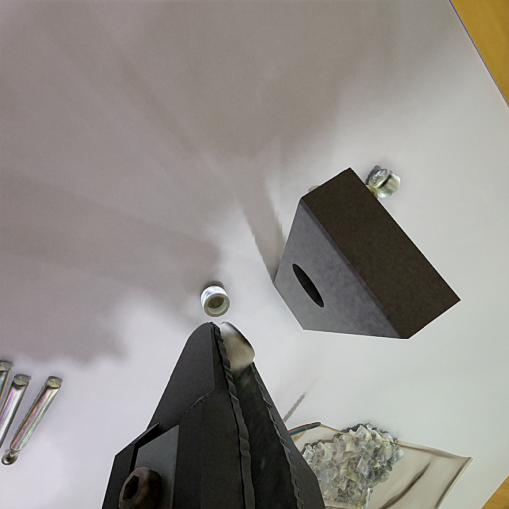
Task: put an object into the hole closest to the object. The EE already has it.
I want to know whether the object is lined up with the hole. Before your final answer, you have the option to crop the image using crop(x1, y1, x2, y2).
crop(190, 220, 380, 410)
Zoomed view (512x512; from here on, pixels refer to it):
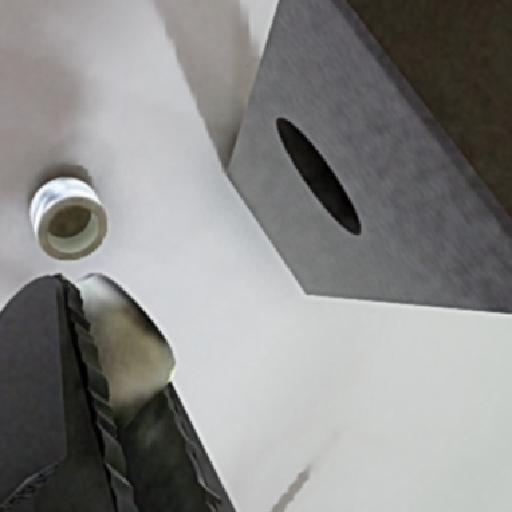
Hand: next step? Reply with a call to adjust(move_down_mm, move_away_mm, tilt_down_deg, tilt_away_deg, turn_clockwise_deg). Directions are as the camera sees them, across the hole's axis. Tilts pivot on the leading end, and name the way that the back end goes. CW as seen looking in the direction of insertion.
adjust(-1.9, 6.5, -9, 13, 0)
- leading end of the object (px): (139, 315)
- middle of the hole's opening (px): (316, 175)
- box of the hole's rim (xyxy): [276, 117, 361, 234]
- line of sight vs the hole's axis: 78 degrees
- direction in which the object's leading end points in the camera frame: [0.73, -0.58, 0.36]
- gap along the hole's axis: 26.9 mm
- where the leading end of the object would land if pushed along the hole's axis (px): (336, 183)
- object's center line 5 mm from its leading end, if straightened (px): (100, 341)
